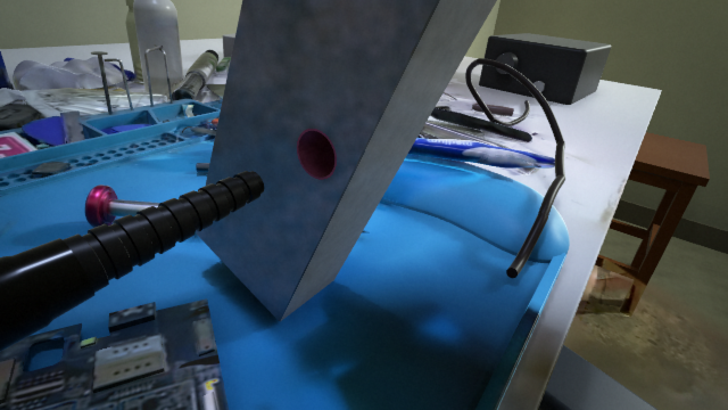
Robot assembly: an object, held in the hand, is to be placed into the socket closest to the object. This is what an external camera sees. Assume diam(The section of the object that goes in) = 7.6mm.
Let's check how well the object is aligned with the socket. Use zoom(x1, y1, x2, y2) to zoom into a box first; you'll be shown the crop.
zoom(130, 50, 400, 320)
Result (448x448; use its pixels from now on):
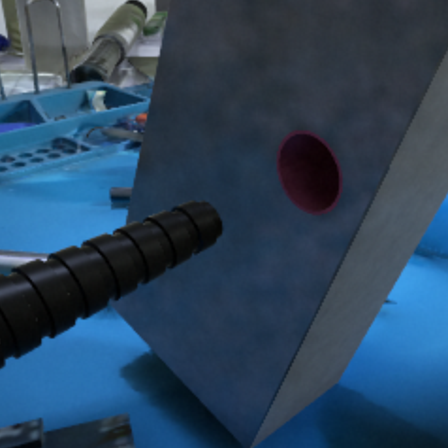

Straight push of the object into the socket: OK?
No. Swing the object's rear end 3° up in the image and 7° towards the camera, pivoting on its leading end. Then push it straight in.

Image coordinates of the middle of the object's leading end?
(211, 218)

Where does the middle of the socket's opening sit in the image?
(308, 173)

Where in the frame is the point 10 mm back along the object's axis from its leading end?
(145, 250)

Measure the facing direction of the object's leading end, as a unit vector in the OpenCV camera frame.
[0.63, -0.42, 0.65]

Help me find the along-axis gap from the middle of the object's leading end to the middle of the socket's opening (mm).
18.7 mm

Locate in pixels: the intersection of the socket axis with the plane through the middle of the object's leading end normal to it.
(213, 210)

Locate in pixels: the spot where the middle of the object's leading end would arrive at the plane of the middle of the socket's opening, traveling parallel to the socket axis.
(305, 181)
